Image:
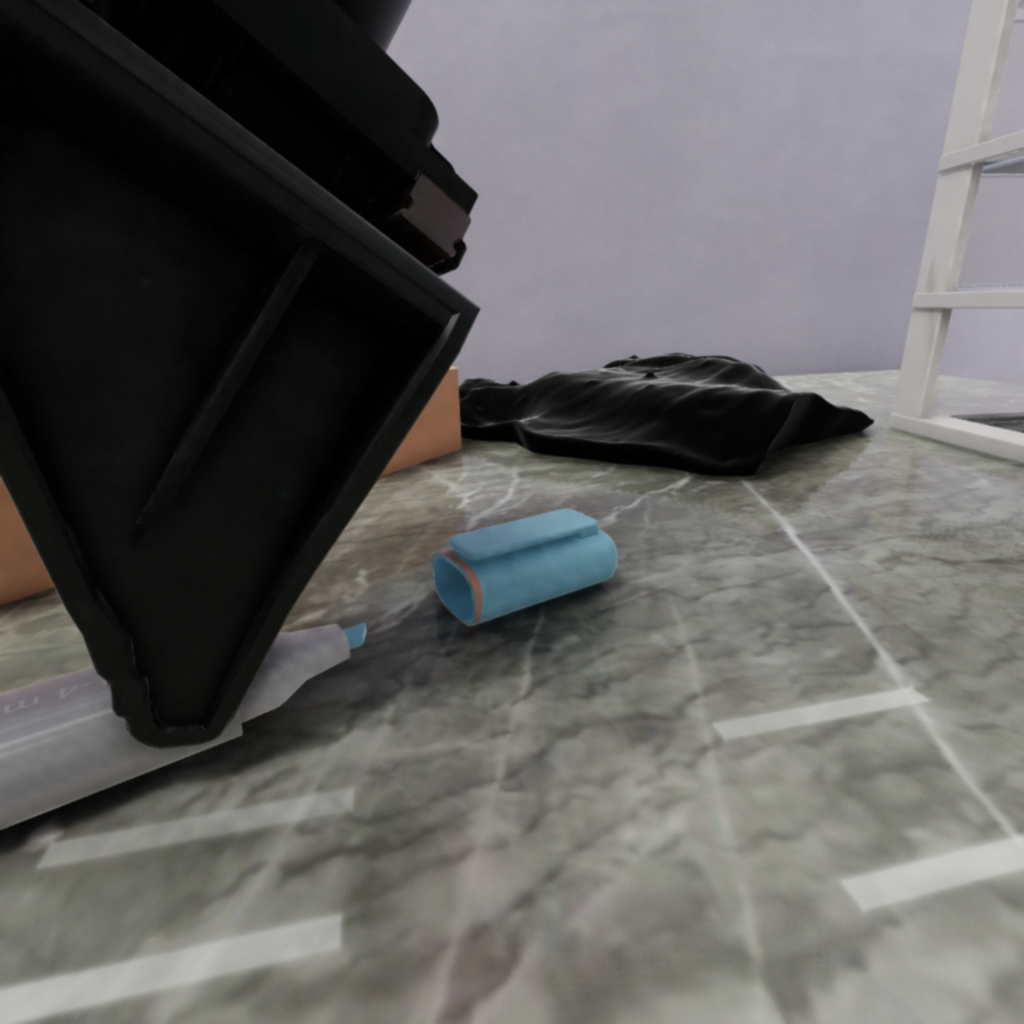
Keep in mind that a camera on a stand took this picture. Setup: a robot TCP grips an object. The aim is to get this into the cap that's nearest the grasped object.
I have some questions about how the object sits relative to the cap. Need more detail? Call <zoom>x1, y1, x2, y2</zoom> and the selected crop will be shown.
<zoom>190, 420, 560, 790</zoom>
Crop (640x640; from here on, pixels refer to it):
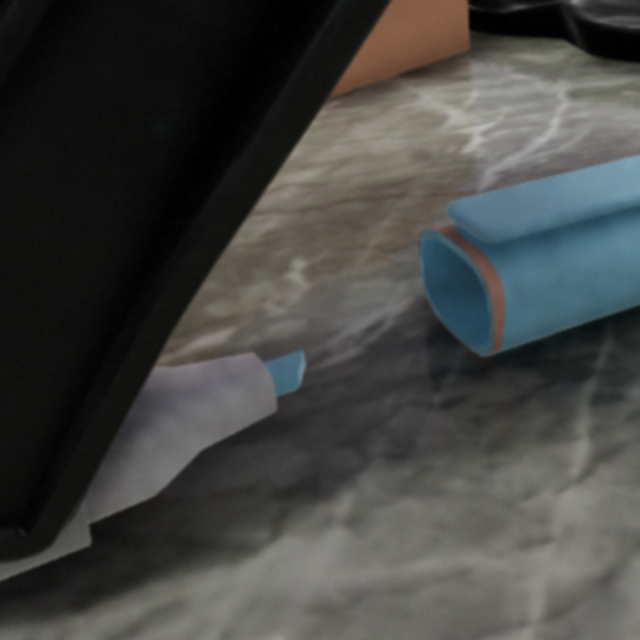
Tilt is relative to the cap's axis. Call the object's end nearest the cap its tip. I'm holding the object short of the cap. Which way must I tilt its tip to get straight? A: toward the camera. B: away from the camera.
A
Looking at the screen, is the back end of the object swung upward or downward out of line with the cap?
downward
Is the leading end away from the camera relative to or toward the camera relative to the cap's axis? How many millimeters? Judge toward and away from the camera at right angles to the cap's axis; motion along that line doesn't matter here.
toward, 8.4 mm
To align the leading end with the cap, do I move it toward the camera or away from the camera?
away
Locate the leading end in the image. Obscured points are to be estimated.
[308, 362]
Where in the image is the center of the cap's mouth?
[454, 291]
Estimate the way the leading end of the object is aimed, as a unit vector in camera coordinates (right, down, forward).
[0.81, -0.21, 0.54]
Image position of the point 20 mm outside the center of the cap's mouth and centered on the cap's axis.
[317, 331]
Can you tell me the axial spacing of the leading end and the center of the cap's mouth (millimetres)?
24.1 mm
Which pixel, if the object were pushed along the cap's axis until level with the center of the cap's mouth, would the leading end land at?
[483, 308]
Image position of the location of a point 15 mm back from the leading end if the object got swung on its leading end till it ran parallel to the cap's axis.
[181, 401]
